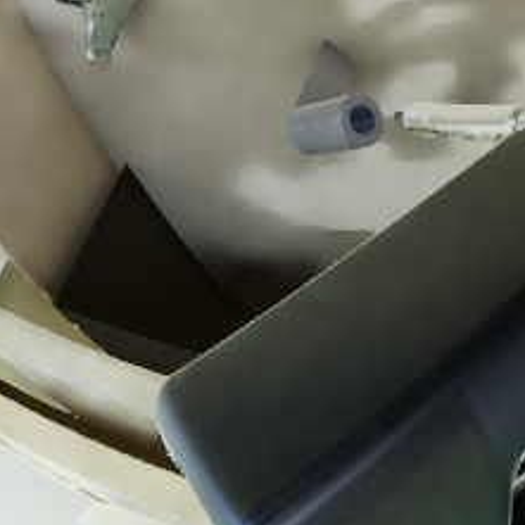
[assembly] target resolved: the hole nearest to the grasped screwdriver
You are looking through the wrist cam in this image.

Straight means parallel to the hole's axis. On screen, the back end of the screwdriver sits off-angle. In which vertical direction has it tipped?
Down
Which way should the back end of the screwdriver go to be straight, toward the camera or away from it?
Away from the camera, by 10°.
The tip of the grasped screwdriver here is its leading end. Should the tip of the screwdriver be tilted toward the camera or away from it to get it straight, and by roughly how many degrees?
Toward the camera, 10°
